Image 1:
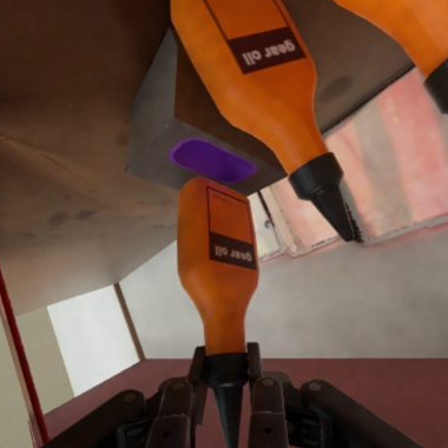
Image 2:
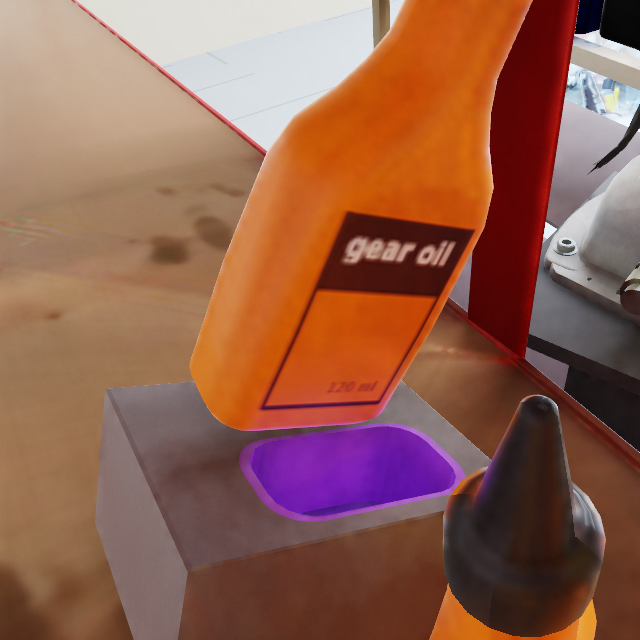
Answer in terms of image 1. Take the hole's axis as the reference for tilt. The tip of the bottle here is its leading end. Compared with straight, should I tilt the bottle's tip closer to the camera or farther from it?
Closer to the camera.

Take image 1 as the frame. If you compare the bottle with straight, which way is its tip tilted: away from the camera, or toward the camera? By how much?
Away from the camera, 13.4 degrees

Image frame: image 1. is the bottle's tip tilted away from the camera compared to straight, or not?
yes

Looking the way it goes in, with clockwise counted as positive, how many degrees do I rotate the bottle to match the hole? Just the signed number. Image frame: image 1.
+1.5

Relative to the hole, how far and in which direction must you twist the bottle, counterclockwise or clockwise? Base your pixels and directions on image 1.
Twist it 1.5° clockwise.

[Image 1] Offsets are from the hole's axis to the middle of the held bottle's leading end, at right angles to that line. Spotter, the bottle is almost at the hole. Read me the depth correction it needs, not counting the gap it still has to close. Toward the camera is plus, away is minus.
+24.5 mm

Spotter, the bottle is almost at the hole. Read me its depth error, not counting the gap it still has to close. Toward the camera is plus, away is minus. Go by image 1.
-24.5 mm

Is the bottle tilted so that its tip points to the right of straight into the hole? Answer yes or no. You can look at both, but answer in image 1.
no

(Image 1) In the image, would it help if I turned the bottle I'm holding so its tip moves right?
Yes

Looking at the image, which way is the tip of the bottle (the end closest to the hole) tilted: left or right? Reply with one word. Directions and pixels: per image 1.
left
